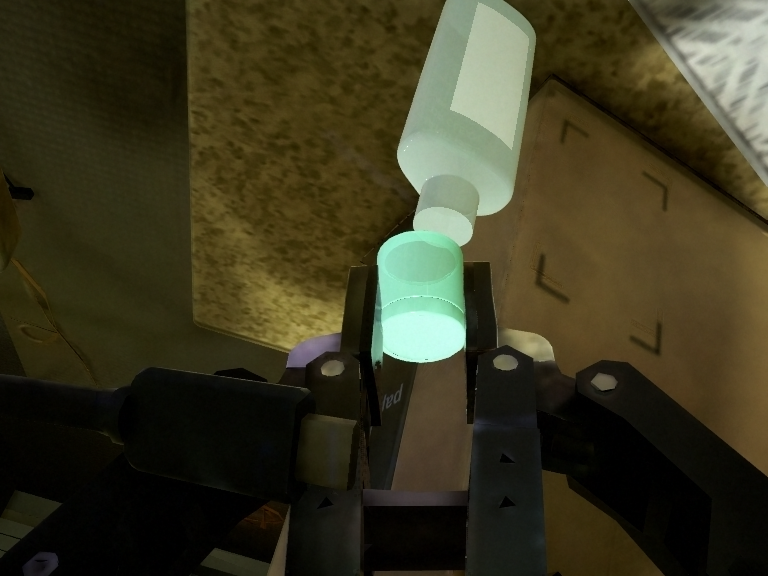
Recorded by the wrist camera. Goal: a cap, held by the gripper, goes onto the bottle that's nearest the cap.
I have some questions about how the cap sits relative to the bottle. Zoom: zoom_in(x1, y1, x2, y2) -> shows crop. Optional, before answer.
zoom_in(370, 150, 650, 430)
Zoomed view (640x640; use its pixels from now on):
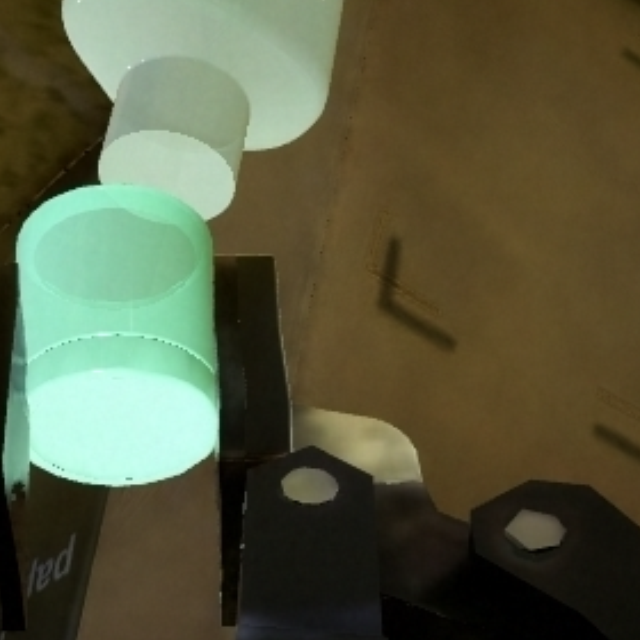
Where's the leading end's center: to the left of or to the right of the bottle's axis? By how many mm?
4 mm left
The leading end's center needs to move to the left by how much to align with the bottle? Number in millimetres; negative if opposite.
-4
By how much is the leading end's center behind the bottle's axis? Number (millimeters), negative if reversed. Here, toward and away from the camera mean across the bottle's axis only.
-10
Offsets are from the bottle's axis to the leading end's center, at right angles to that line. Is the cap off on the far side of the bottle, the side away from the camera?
No
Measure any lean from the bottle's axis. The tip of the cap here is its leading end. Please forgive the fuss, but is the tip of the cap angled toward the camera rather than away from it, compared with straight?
No
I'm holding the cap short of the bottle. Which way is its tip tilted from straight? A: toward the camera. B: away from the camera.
B
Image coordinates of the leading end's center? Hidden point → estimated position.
[114, 246]
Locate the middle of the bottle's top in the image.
[166, 178]
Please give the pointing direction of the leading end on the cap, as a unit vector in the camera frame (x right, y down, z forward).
[0.02, -0.80, 0.60]
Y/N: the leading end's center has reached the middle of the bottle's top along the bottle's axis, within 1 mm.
no
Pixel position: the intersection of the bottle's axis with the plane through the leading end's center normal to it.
[135, 306]
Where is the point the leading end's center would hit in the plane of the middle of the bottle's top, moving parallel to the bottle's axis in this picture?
[147, 117]
